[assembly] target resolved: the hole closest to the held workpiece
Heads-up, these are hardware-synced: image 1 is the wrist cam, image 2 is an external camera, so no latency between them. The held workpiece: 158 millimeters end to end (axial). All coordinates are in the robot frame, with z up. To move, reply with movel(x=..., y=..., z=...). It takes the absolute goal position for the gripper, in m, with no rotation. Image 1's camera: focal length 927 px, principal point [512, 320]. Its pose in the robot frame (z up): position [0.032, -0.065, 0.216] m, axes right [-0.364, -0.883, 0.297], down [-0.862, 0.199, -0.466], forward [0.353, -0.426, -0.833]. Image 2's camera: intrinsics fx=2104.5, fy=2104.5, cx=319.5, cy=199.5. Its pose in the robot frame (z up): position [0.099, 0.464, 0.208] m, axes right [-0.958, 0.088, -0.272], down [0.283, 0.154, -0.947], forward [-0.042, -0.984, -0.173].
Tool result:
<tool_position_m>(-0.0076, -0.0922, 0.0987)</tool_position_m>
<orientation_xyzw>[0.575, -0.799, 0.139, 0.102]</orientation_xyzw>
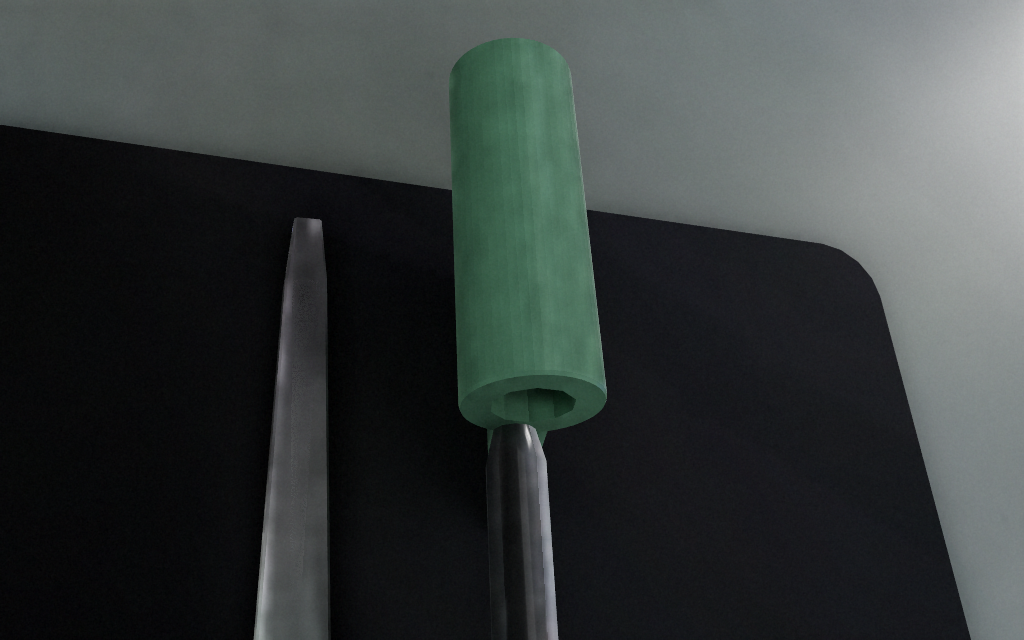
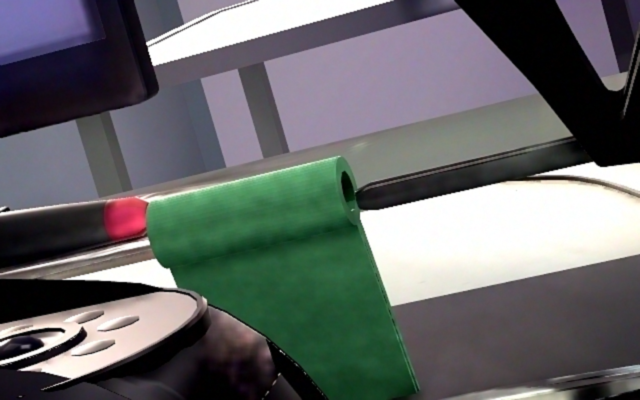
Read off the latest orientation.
[0.575, -0.799, 0.139, 0.102]

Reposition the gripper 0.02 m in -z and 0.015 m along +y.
movel(x=-0.0076, y=-0.0772, z=0.0787)
